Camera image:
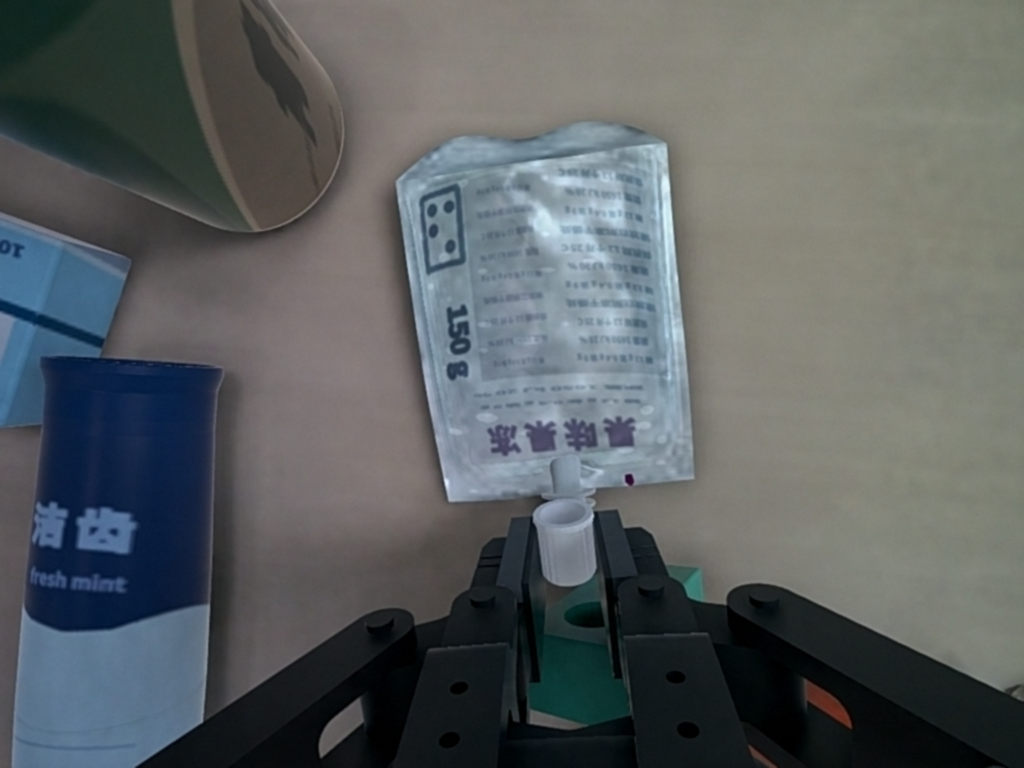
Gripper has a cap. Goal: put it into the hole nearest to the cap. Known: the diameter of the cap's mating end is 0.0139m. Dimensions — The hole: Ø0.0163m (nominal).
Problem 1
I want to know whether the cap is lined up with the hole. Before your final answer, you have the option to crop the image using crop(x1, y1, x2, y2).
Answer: crop(490, 470, 670, 650)
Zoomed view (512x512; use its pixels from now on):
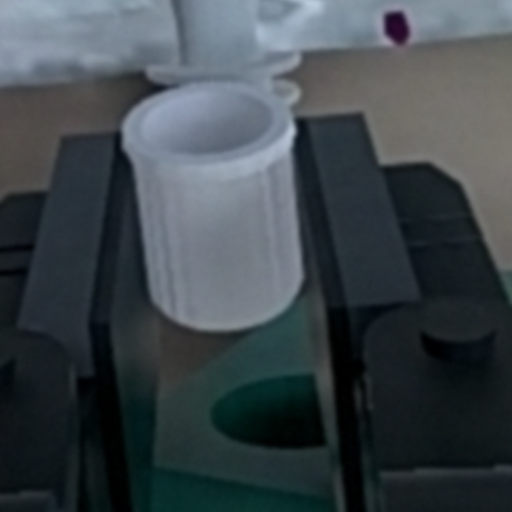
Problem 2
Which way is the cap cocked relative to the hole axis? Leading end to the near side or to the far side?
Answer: Far side
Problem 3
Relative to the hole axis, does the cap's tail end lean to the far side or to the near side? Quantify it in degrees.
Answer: 15° to the near side
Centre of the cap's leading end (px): (226, 292)
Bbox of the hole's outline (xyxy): [209, 373, 393, 449]
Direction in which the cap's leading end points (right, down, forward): [0.12, 0.96, 0.25]
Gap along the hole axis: 11.0 mm
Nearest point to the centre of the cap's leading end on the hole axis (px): (287, 287)
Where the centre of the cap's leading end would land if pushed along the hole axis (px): (239, 414)
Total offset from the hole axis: 5.5 mm
